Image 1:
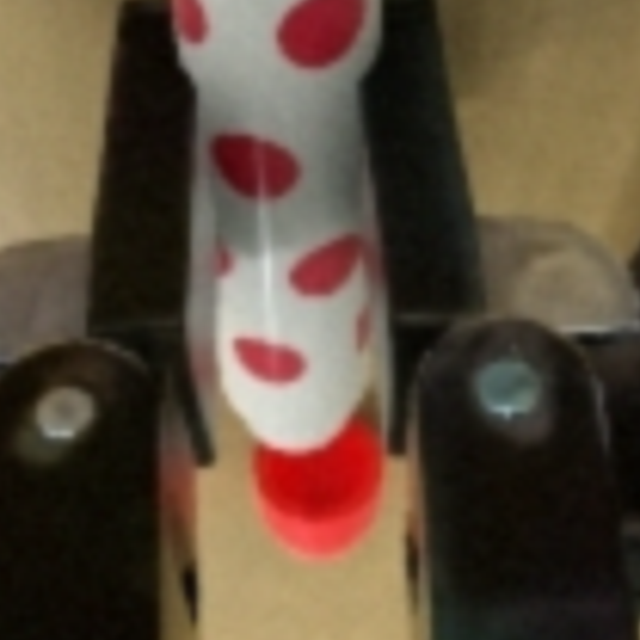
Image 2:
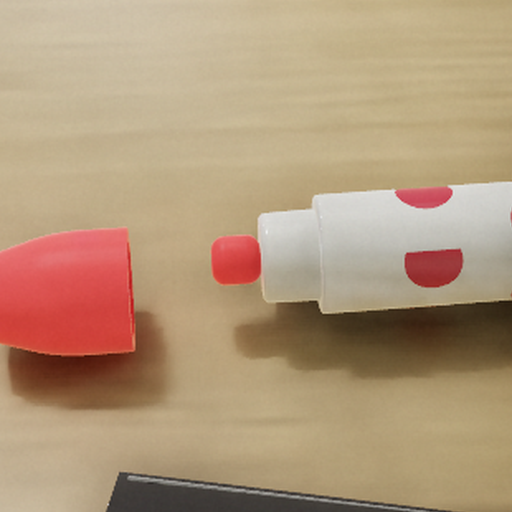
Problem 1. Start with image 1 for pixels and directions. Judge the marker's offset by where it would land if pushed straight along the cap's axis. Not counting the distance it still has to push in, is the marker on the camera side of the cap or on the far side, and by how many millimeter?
On the camera side, 2 mm.
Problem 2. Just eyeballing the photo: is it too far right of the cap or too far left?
It's too far left.
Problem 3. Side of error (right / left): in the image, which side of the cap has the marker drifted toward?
Left
